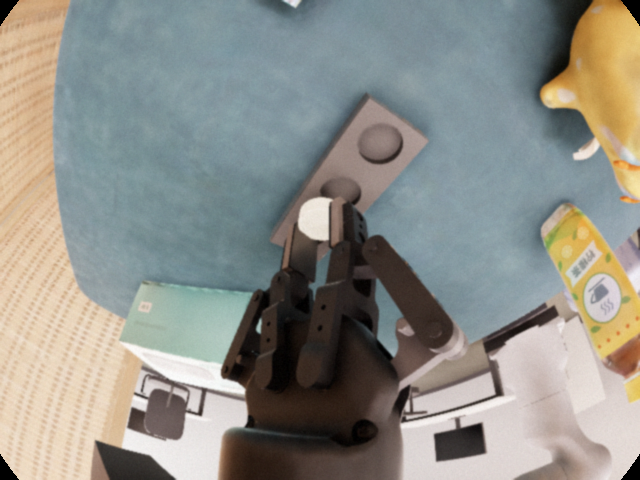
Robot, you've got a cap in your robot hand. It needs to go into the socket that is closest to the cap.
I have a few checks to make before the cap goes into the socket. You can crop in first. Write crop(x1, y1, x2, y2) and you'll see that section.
crop(250, 120, 390, 260)
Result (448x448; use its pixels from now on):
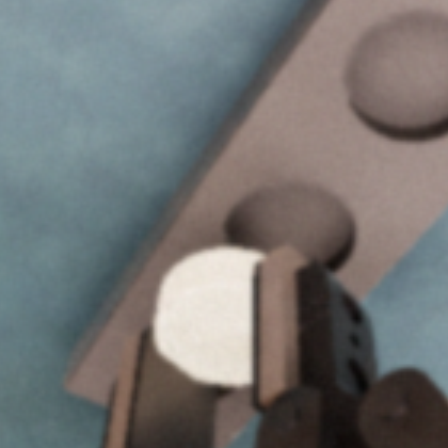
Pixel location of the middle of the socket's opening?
(289, 236)
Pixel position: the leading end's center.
(230, 298)
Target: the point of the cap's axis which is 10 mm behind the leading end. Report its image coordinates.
(229, 333)
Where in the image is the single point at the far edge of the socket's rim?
(289, 288)
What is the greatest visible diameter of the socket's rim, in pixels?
133
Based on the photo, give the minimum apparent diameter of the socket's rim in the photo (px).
108
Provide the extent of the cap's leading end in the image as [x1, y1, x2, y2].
[160, 245, 301, 345]
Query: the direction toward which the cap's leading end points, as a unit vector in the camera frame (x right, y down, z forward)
[0.03, -0.77, 0.64]
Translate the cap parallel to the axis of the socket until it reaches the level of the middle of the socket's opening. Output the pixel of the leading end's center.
(232, 236)
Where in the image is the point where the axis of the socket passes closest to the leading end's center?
(293, 298)
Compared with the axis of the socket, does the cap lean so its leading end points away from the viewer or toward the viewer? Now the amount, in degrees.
5 deg toward
